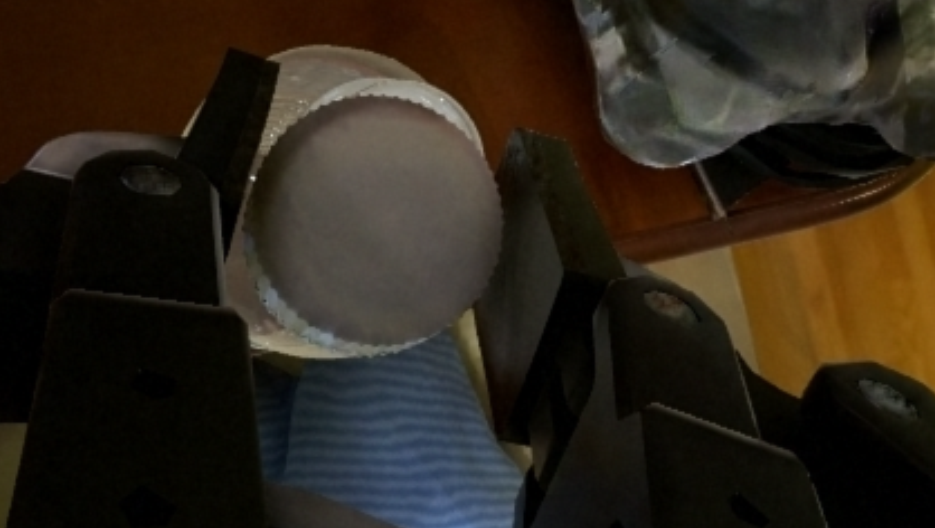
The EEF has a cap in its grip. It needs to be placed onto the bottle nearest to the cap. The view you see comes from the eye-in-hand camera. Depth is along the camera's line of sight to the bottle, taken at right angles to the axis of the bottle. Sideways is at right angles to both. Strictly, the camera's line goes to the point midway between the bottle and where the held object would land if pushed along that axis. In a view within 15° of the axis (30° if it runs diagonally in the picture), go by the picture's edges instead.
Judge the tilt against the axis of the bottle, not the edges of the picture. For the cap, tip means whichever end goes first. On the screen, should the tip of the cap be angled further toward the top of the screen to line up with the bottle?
Yes

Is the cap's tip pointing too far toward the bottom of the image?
Yes

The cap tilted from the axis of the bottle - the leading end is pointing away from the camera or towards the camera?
away

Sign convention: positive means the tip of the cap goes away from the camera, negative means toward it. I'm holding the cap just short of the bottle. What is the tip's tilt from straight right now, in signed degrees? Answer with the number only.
3

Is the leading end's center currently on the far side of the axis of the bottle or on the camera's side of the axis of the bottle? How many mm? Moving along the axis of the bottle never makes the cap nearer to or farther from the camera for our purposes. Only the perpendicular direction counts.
camera's side, 16.1 mm
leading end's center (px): (361, 236)
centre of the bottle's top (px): (407, 159)
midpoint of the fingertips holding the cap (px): (377, 159)
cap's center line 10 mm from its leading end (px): (374, 222)
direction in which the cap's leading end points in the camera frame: [-0.19, 0.28, 0.94]
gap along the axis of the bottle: 17.8 mm
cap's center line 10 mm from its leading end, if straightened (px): (382, 229)
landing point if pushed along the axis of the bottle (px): (331, 246)
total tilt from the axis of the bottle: 8°
